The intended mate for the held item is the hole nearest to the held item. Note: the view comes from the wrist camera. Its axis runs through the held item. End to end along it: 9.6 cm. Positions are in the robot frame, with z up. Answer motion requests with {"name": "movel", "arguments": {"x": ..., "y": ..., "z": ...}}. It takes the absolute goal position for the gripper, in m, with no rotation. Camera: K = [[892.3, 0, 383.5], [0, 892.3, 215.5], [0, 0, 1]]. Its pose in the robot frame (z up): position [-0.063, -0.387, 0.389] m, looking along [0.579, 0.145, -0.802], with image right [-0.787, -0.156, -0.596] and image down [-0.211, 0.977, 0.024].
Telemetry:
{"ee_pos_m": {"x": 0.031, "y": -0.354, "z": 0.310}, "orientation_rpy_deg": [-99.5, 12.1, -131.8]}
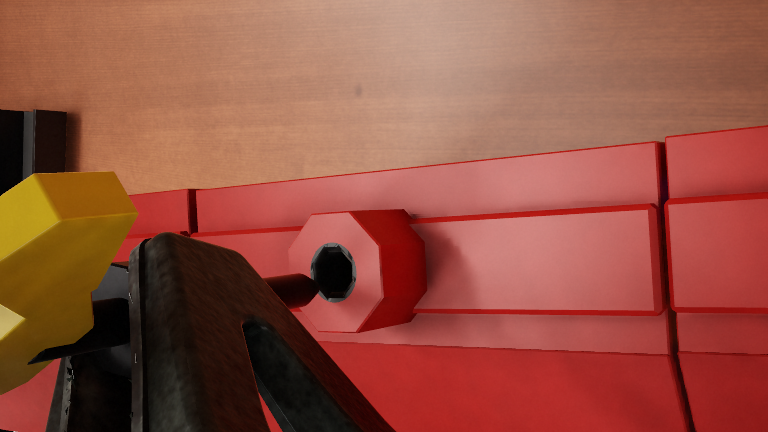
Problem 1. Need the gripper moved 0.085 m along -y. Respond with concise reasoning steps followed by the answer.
Now at {"x": 0.031, "y": -0.354, "z": 0.310}
Move by {"x": 0.000, "y": -0.085, "z": 0.000}
x: 0.031 + 0.000 = 0.031
y: -0.354 - 0.085 = -0.439
z: 0.310 + 0.000 = 0.310
Answer: {"name": "movel", "arguments": {"x": 0.031, "y": -0.439, "z": 0.310}}
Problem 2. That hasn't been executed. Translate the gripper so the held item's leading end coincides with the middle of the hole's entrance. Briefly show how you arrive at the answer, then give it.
Now at {"x": 0.031, "y": -0.354, "z": 0.310}
Move by {"x": -0.002, "y": -0.003, "z": -0.002}
x: 0.031 - 0.002 = 0.029
y: -0.354 - 0.003 = -0.357
z: 0.310 - 0.002 = 0.308
Answer: {"name": "movel", "arguments": {"x": 0.029, "y": -0.357, "z": 0.308}}
